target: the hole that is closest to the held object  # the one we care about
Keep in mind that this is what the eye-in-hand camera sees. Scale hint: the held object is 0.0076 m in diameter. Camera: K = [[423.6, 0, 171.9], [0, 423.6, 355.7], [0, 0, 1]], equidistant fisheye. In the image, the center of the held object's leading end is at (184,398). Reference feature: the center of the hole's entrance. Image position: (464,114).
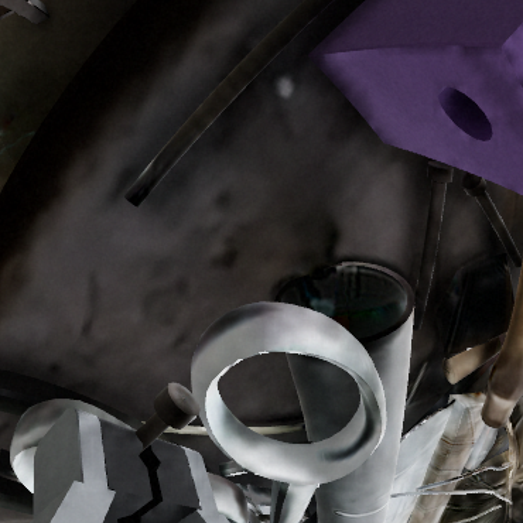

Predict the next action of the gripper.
Move the held object 2 mm farther from the camera. Then push it straight in.
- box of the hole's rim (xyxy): [437, 86, 492, 141]
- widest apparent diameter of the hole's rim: 71 px
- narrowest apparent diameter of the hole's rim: 29 px
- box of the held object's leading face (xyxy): [167, 382, 200, 416]
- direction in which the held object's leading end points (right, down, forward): [0.63, -0.66, -0.41]
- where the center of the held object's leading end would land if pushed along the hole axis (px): (467,110)
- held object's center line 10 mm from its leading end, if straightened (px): (150,431)
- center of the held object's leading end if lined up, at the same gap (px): (188,396)
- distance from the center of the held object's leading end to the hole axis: 2 mm
